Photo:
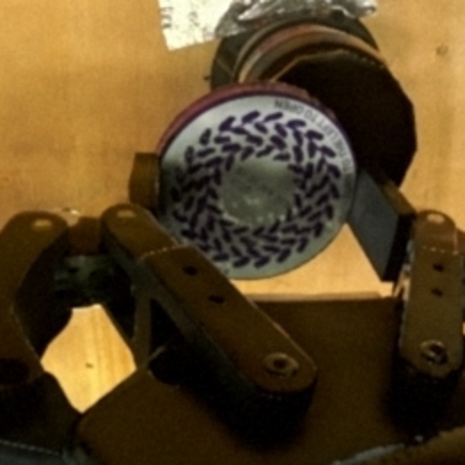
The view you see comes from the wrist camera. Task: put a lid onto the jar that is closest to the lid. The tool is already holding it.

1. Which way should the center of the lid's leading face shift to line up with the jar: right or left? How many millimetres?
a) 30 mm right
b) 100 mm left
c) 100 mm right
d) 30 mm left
a

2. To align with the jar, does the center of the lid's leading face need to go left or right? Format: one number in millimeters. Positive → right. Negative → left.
+30

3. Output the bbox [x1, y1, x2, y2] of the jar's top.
[247, 52, 417, 222]

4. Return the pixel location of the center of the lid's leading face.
(253, 182)

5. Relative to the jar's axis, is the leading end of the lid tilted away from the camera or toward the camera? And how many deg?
toward, 8.9 deg

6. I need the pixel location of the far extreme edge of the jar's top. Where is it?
(352, 220)

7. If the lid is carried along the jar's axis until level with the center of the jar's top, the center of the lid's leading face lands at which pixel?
(253, 169)

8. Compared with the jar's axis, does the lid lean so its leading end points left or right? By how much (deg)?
left, 7.6 deg

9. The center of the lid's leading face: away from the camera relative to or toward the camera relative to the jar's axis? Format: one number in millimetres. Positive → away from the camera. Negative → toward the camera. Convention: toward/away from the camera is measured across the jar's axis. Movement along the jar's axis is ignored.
+2

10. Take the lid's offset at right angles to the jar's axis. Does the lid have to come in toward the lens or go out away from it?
in

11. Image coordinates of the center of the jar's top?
(334, 141)

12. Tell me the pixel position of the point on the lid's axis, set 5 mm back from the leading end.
(255, 188)
